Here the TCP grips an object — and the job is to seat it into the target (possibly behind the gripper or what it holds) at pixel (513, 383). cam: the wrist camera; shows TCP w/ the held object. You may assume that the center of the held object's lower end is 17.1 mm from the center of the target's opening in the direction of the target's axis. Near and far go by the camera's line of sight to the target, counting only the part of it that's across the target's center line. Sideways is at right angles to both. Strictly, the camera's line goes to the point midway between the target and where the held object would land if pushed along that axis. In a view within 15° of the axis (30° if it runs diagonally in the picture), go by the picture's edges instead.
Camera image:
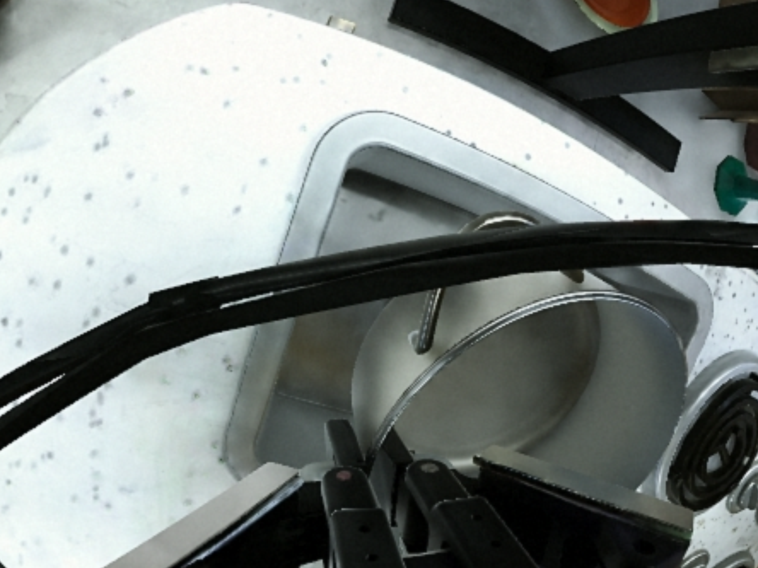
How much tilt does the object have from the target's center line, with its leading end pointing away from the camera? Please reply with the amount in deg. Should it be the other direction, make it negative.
-7
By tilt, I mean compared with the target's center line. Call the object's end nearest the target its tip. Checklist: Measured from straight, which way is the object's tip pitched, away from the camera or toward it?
The tip is pitched 7° toward the camera.
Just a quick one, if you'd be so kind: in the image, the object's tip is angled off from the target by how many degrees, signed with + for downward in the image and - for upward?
-7°
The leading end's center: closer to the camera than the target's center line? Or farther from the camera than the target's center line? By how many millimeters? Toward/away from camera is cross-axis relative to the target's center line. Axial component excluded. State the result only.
Closer, 32 mm
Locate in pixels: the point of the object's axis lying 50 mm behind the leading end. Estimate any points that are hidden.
[530, 443]
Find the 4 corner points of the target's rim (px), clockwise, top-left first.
[356, 136], [704, 308], [585, 529], [246, 467]
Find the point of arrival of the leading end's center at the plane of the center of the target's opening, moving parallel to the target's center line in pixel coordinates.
[466, 352]
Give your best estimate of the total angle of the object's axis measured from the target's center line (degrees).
10 degrees
